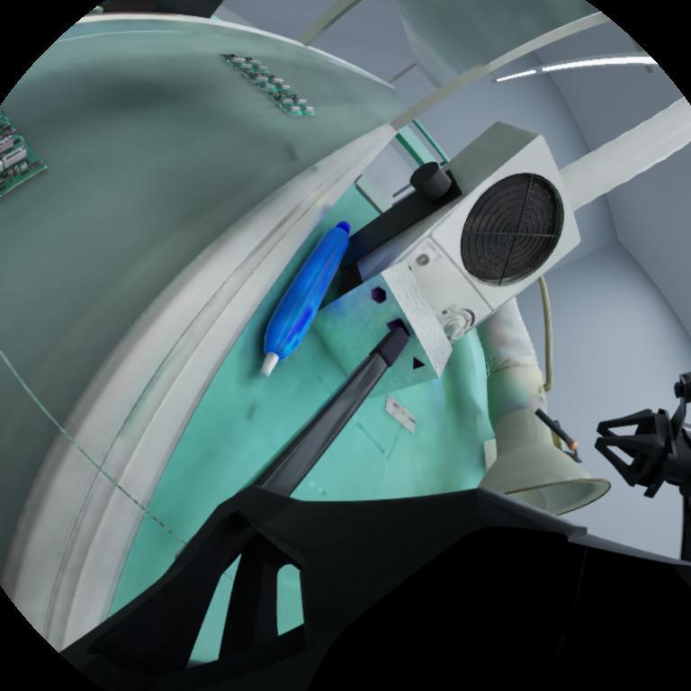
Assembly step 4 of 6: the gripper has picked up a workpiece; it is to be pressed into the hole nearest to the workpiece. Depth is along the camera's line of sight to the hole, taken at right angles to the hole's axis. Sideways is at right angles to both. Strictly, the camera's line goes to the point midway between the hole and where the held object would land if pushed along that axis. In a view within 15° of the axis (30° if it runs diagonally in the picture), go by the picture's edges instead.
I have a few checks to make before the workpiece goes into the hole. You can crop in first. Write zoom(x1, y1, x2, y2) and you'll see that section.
zoom(350, 300, 450, 400)
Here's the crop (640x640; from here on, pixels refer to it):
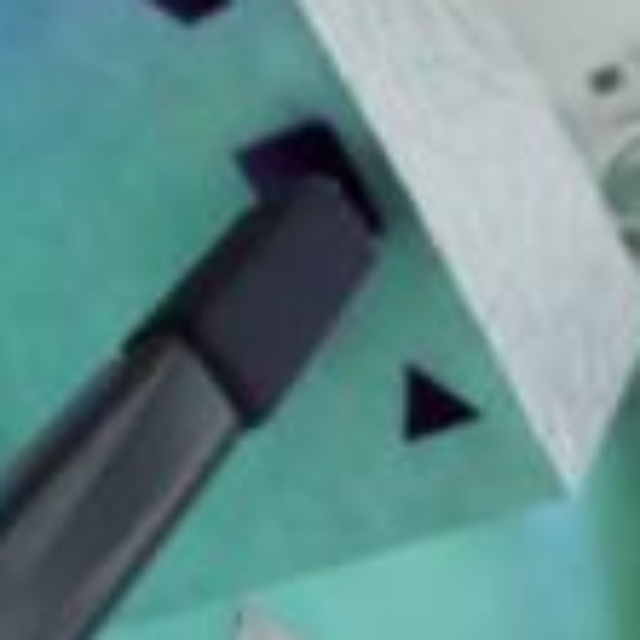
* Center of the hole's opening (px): (313, 193)
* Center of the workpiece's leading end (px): (320, 229)
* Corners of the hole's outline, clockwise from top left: (239, 156), (324, 117), (388, 230), (301, 266)
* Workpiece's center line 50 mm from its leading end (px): (134, 459)
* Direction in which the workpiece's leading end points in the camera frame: [0.46, -0.40, 0.80]
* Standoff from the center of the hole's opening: 5.8 mm
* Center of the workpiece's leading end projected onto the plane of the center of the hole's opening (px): (339, 208)
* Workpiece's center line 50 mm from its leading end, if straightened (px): (106, 464)
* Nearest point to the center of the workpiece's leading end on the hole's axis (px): (293, 213)

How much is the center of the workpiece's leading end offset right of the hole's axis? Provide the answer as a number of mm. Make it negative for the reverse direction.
3.2

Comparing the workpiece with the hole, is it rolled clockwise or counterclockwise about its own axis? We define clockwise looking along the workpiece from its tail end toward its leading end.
Counterclockwise

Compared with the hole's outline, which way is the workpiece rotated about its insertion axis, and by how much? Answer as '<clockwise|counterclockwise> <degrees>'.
counterclockwise 5

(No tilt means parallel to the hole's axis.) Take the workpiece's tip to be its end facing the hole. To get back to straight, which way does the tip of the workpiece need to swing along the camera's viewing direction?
Toward the camera

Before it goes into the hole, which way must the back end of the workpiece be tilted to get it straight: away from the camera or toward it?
The back end must be tilted 3° away from the camera.

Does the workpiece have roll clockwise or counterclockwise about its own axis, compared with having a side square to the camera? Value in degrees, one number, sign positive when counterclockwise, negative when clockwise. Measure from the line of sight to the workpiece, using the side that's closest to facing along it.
-19

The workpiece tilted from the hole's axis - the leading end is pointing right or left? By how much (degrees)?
Left, 2°

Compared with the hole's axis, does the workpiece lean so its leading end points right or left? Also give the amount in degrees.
Left, 2°
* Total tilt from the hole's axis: 3°
